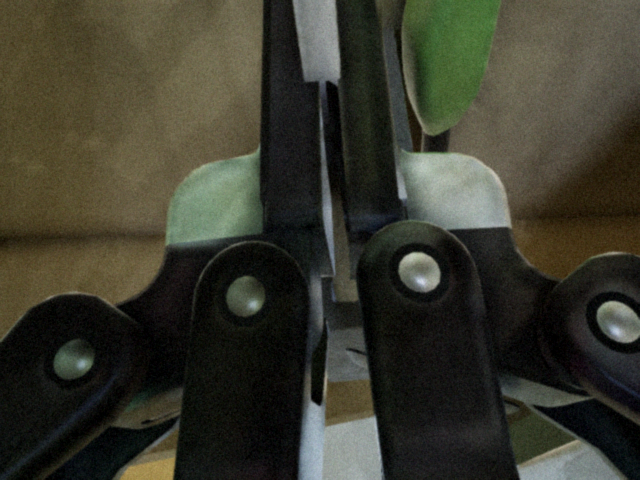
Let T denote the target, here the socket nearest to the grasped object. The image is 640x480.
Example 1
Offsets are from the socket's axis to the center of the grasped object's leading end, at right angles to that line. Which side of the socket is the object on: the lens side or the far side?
the lens side
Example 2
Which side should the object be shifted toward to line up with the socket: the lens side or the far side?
the far side
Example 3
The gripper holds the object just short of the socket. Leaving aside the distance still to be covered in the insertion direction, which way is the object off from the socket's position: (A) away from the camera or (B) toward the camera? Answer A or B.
B
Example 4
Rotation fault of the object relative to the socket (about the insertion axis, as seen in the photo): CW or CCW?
CW
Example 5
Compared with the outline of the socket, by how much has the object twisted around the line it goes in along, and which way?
Clockwise, 4.7°.
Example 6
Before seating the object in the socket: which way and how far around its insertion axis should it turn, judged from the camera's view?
counterclockwise 4.7°
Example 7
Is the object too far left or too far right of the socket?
left
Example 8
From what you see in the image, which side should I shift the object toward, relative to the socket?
The right
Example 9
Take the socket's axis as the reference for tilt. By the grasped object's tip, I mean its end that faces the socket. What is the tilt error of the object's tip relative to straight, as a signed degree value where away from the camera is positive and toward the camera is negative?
-7.5°
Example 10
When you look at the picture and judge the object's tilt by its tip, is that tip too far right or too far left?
The tip is too far left.
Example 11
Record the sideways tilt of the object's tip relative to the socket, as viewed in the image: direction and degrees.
Left, 2.4°
